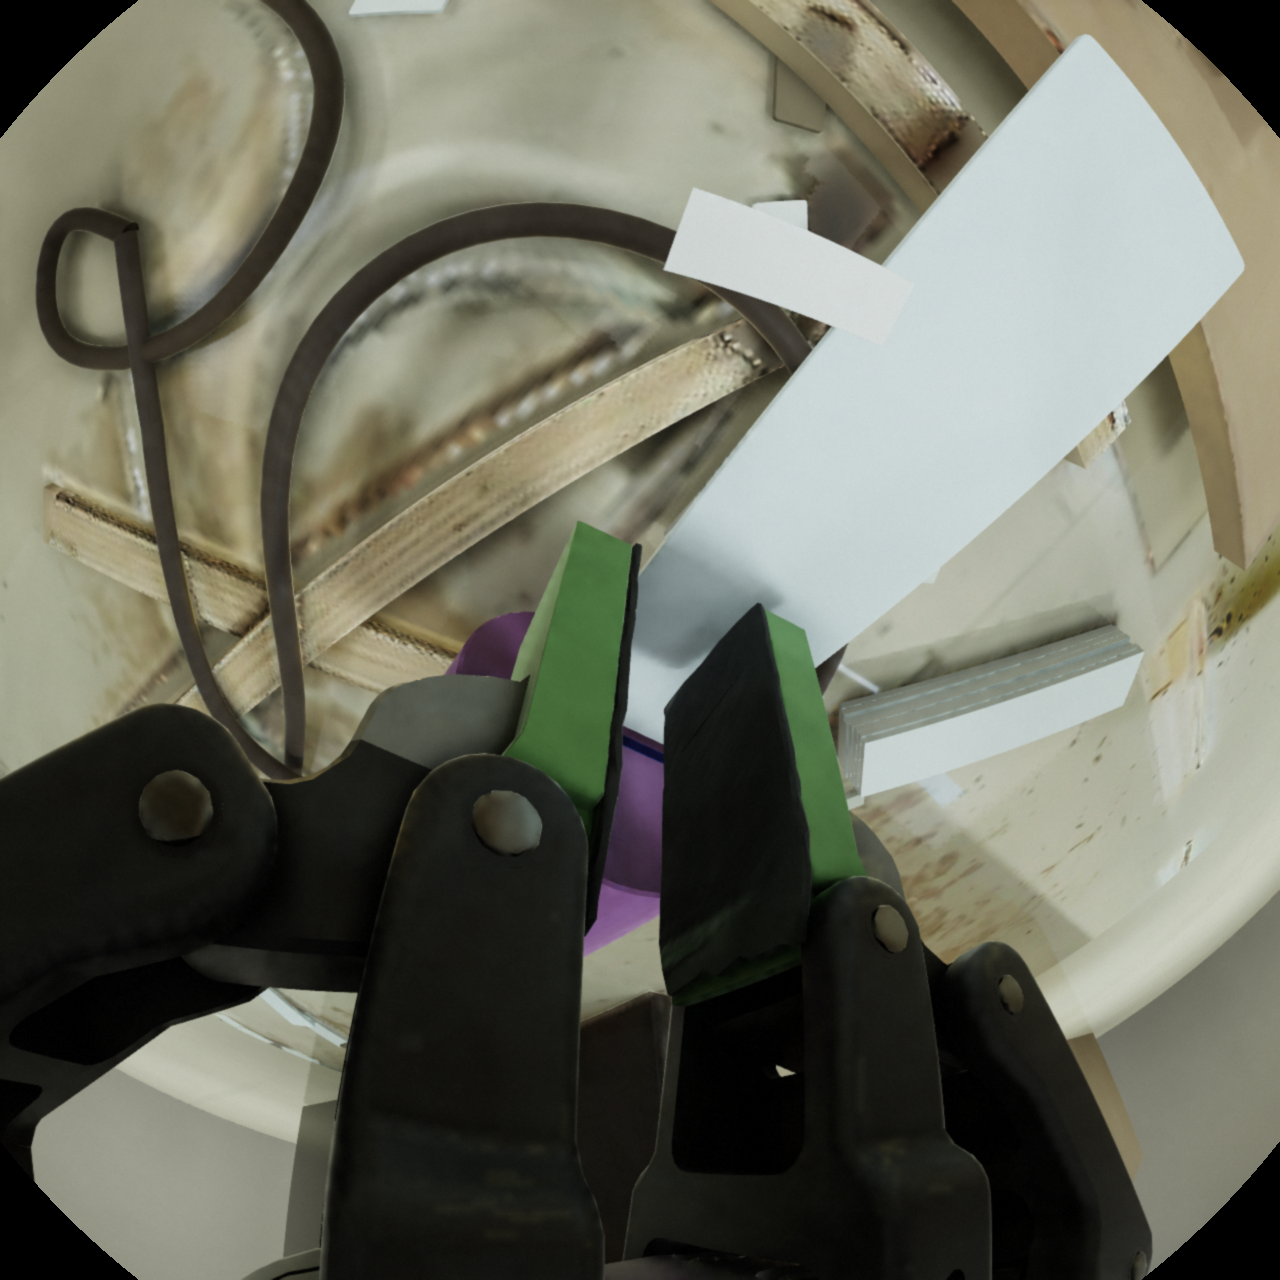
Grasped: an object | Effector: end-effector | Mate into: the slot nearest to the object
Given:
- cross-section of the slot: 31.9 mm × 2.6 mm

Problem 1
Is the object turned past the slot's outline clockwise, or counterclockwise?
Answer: clockwise
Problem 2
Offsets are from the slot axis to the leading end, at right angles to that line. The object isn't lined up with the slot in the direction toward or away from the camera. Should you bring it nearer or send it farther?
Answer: Nearer
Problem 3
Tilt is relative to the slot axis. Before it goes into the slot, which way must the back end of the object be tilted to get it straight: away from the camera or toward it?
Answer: The back end must be tilted 17° away from the camera.
